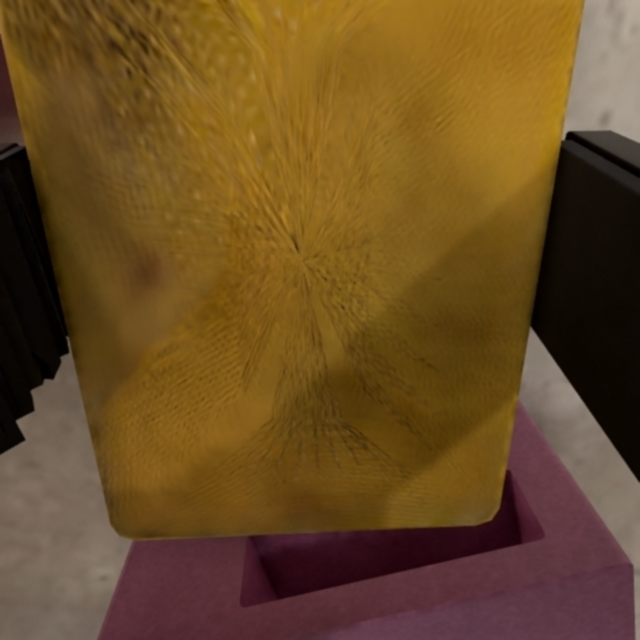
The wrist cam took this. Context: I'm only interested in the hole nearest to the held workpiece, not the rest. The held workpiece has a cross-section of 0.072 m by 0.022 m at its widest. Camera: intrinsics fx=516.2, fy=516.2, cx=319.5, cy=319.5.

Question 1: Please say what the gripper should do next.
Tilt the held workpiece's rear end 15° to the left, pivoting on its leading end. Move the held workpiece 13 mm to the right and 11 mm away from the viewer. Then guide it straight in.
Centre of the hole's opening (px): [382, 534]
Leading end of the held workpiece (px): [307, 494]
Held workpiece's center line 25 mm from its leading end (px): [304, 389]
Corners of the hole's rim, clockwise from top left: [247, 531], [509, 468], [547, 538], [238, 608]
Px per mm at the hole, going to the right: 4.0
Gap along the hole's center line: 30 mm
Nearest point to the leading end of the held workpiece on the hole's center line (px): [352, 442]
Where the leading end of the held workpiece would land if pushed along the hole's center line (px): [343, 589]
